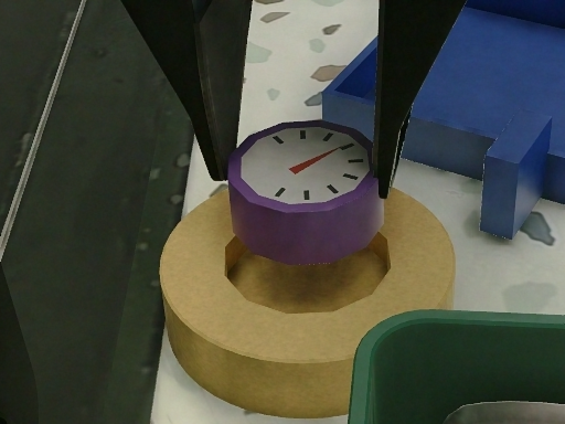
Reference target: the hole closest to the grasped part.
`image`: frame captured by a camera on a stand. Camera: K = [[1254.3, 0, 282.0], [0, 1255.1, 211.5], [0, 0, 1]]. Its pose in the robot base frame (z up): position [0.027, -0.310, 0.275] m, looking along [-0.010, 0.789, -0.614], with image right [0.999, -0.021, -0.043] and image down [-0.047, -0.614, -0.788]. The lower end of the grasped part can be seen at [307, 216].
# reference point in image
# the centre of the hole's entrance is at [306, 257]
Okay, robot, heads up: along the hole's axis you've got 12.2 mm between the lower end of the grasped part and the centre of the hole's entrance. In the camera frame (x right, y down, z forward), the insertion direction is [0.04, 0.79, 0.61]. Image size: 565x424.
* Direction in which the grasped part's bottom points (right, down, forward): [0.05, 0.78, 0.62]
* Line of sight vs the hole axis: 50.0 deg
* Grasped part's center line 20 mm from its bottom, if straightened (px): [305, 163]
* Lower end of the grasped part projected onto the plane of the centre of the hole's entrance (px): [308, 246]
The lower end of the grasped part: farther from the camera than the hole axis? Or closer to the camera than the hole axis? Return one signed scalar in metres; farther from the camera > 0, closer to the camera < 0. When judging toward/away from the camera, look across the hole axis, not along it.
0.0051
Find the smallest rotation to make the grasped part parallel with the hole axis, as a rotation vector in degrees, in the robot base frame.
[0, 1, 0]
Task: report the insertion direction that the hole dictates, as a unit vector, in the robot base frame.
[0.00, 0.00, -1.00]
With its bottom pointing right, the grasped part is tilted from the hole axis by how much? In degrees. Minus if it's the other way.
0.6
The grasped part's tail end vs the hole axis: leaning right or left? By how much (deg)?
Left, 0.6 deg
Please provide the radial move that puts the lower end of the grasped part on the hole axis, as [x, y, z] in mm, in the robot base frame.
[-0.7, -5.1, 0.0]
